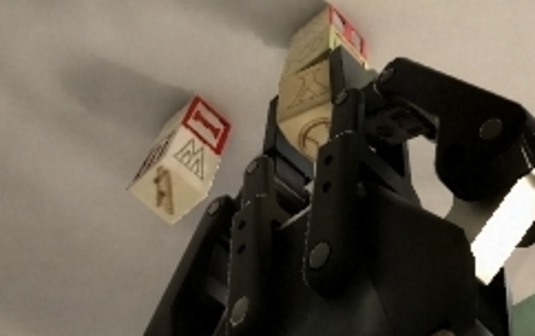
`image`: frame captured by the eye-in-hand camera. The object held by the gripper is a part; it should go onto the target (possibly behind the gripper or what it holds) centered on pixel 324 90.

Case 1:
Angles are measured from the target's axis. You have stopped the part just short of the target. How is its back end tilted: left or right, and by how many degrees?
Right, 4°
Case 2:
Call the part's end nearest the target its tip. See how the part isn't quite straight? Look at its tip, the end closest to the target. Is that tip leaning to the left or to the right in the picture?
Left
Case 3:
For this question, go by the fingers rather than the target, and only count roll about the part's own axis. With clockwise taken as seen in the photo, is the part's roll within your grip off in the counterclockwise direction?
No
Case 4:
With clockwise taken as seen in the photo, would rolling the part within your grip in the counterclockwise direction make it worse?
No
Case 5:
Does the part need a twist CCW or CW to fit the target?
It needs a 14° twist CCW.
